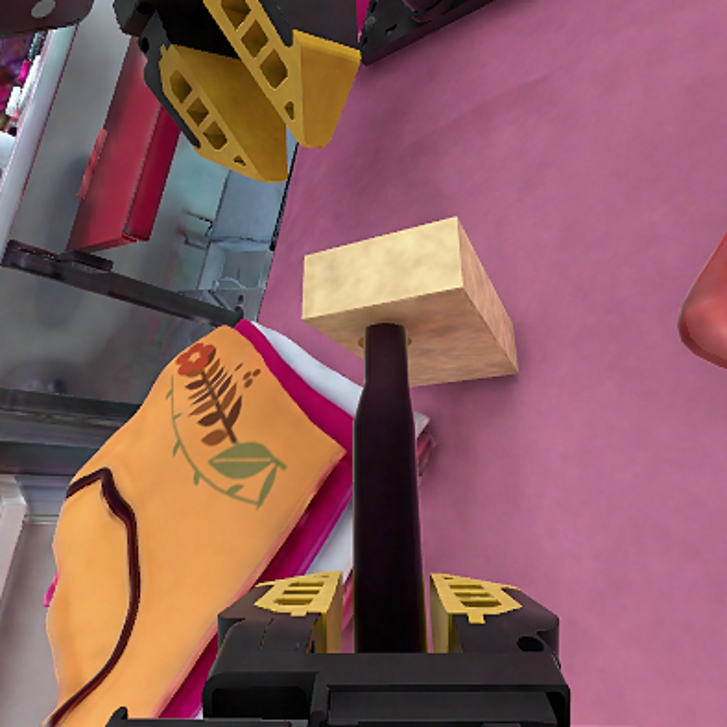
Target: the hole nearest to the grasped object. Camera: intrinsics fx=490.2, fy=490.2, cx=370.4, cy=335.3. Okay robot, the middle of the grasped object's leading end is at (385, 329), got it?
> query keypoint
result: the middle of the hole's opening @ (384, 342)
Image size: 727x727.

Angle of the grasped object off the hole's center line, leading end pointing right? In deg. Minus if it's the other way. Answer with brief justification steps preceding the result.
Leading end at (385, 329)
50 mm back along its center line: (385, 453)
If it were straight, that would be at (387, 453)
The difference has a component of 2.7 px left
At about 2.66 px/mm, that's 2.7 / 2.66 = 1.0 mm
Its tail end leans asin(1.0 / 50) = 1° that way, so its leading end points right
Final answer: 1
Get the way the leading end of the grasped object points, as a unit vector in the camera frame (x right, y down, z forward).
[0.01, -0.94, 0.35]
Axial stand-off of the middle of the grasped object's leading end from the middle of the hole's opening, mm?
0.3 mm
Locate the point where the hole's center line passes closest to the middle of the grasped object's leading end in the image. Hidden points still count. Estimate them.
(384, 343)
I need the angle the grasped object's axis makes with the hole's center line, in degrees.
1 deg
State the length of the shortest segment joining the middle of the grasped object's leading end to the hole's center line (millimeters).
16.9 mm
